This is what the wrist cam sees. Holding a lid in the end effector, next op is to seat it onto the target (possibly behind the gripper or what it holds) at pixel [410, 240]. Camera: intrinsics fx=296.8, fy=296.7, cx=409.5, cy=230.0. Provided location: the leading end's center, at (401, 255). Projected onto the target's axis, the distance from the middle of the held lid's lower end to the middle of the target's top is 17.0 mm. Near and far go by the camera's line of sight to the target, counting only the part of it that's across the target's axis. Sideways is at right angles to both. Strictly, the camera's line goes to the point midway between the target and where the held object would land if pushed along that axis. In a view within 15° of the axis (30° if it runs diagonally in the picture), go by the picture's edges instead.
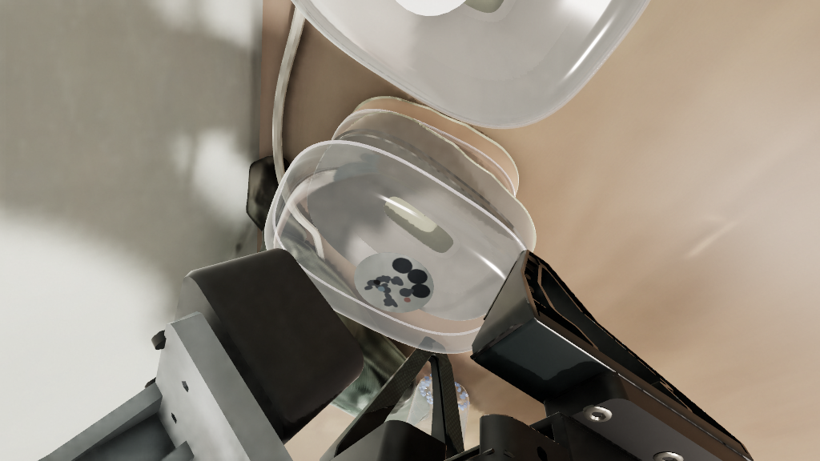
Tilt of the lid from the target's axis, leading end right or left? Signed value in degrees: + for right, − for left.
-9

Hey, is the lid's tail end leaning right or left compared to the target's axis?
Right

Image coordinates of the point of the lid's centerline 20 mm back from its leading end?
(394, 281)

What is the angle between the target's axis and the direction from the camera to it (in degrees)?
38°

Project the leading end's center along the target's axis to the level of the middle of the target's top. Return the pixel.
(410, 238)
